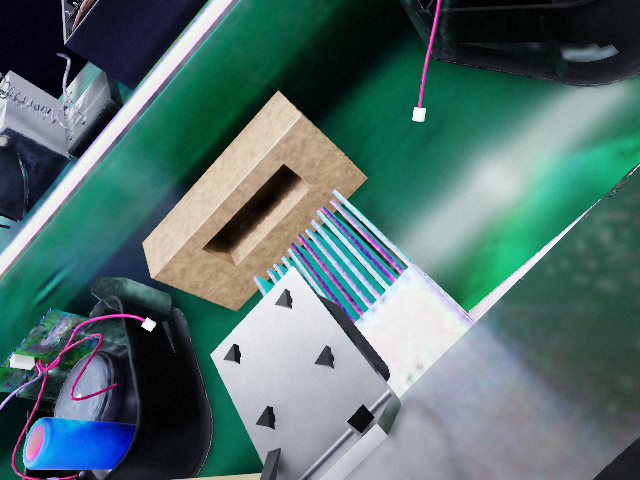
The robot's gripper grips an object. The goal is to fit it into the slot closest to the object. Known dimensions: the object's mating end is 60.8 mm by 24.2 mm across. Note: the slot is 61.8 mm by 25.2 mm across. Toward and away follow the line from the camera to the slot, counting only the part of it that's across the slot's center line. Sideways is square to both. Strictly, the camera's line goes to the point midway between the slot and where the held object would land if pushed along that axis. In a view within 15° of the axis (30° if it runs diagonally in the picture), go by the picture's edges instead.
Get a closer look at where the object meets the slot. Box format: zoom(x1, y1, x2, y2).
zoom(140, 70, 490, 420)
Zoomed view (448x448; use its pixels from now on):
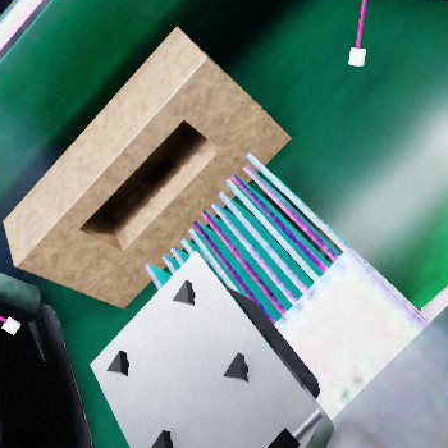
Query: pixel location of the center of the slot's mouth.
[150, 188]
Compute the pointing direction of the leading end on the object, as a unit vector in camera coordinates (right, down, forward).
[-0.47, -0.56, 0.68]
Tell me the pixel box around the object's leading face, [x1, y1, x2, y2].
[143, 151, 279, 284]
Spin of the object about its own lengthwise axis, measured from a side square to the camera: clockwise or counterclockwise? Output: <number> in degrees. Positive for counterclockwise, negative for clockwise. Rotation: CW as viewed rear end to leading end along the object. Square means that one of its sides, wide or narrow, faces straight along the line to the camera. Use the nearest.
+12
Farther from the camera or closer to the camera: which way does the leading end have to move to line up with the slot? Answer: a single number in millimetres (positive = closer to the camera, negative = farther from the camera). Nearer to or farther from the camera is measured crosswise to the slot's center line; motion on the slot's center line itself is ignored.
+12.9
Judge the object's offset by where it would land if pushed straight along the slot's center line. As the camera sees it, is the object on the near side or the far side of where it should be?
the far side
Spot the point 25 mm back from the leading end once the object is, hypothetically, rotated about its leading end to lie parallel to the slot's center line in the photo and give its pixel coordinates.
[239, 261]
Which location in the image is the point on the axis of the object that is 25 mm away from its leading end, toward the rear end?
[243, 258]
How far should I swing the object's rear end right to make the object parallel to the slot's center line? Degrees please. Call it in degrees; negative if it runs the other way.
-4
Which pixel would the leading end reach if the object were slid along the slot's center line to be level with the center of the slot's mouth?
[192, 190]
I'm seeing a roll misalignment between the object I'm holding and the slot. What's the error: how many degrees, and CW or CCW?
2° CW
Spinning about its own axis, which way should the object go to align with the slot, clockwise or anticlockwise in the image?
It should go anticlockwise.
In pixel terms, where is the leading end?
[212, 221]
